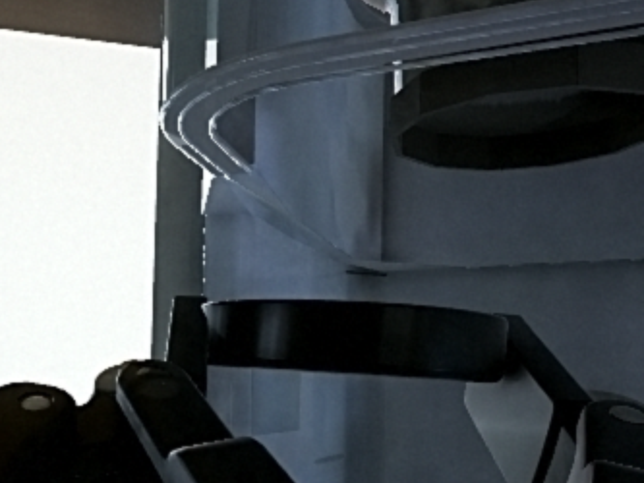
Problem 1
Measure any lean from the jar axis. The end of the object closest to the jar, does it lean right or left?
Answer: It leans right.

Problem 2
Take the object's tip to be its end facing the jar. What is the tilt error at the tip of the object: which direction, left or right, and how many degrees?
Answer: Right, 2°

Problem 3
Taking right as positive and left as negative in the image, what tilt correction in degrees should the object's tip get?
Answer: -2°

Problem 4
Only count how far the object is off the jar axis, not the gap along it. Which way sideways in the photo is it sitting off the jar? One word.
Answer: left

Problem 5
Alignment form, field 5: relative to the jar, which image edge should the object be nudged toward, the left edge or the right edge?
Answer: Right edge

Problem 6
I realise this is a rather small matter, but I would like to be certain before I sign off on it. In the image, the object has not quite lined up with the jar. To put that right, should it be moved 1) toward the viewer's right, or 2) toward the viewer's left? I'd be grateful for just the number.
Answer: 1
